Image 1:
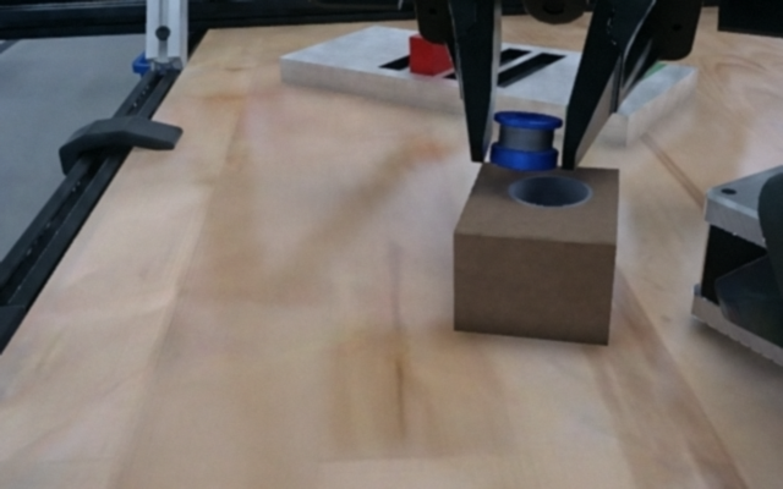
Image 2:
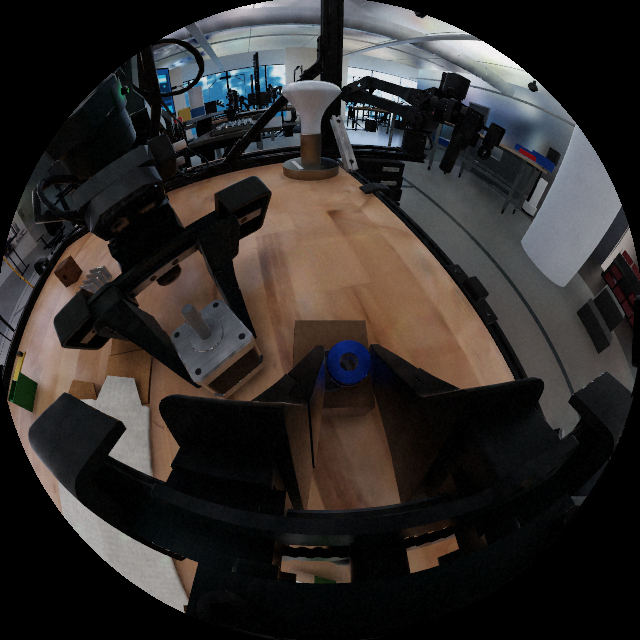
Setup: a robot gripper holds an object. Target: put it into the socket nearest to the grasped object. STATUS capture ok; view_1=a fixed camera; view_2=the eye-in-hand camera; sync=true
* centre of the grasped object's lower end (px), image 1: [522, 163]
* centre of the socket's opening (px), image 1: [550, 191]
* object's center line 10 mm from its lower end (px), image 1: [526, 130]
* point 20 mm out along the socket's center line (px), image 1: [553, 126]
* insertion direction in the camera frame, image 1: [0.03, 0.89, 0.45]
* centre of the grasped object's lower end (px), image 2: [347, 367]
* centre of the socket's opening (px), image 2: [329, 369]
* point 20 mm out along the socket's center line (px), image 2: [331, 353]
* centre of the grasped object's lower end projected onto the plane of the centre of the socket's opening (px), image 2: [345, 372]
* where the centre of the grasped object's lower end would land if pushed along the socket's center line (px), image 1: [522, 186]
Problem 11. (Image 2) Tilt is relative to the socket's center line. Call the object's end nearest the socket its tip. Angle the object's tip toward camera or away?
toward
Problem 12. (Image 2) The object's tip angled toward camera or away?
away
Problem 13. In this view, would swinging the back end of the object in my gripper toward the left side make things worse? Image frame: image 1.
No
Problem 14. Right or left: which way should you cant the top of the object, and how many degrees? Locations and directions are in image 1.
Left, 4.8 degrees
